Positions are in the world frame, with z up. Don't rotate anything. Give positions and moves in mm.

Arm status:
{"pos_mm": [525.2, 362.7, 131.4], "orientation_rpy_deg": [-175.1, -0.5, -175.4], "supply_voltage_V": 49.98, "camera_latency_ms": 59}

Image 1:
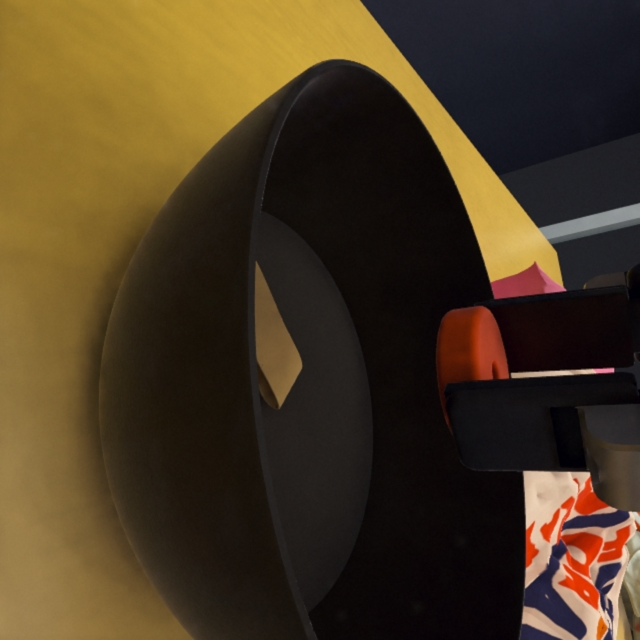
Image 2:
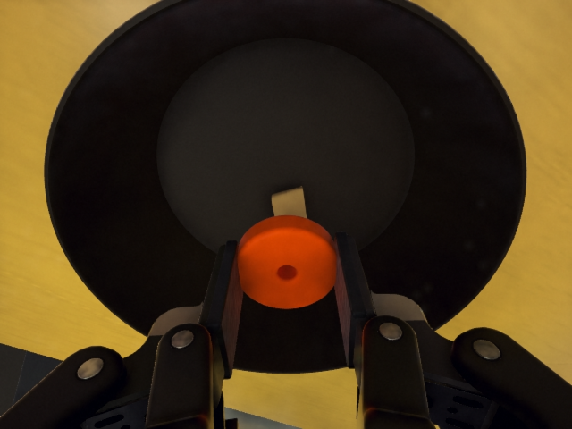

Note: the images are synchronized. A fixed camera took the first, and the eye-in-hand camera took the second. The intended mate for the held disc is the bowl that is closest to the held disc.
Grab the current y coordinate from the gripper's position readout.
362.7
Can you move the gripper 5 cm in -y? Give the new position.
[525.2, 312.7, 131.4]
